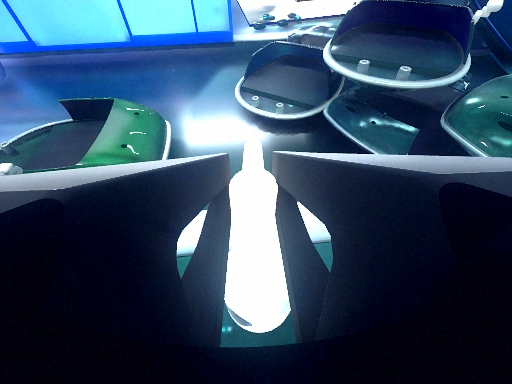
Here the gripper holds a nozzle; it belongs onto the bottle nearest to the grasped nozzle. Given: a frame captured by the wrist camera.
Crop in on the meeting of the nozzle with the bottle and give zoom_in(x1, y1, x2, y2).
zoom_in(150, 100, 370, 320)
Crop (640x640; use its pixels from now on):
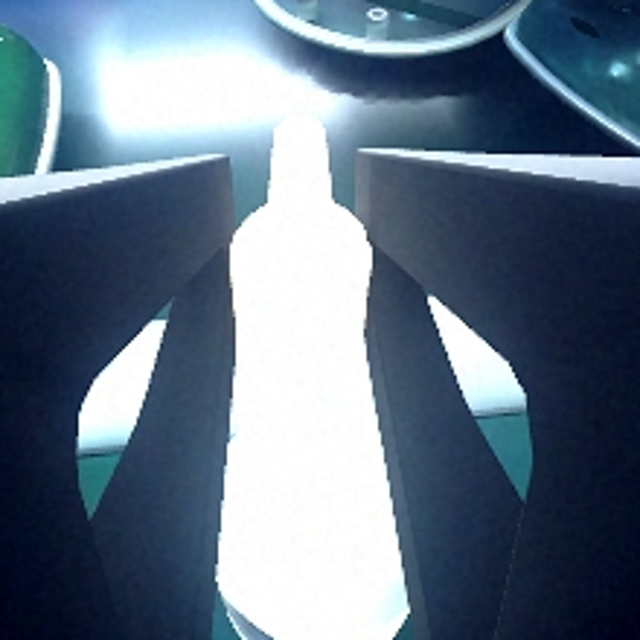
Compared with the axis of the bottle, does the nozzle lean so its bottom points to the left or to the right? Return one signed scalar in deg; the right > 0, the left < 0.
1
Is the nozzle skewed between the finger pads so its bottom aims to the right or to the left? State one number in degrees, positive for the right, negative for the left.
1
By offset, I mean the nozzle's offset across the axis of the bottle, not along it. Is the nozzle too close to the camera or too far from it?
Too far
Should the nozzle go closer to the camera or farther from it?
Closer
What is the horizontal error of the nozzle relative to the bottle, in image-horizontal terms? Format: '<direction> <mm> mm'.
left 3 mm
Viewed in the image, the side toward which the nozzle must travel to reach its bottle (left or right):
Right
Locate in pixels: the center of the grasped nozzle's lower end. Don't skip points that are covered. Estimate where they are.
x=301, y=338
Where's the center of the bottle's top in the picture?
x=324, y=445
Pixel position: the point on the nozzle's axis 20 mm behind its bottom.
x=295, y=238
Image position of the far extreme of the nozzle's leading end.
x=301, y=288
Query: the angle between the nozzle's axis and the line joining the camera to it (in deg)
34
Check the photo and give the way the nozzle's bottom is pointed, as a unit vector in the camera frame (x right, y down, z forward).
[0.02, 0.64, 0.76]
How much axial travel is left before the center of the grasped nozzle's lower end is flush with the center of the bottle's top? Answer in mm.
26 mm
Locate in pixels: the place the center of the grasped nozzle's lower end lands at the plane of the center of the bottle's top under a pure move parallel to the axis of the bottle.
x=304, y=425
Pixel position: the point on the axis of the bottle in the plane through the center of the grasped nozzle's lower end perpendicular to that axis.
x=326, y=361
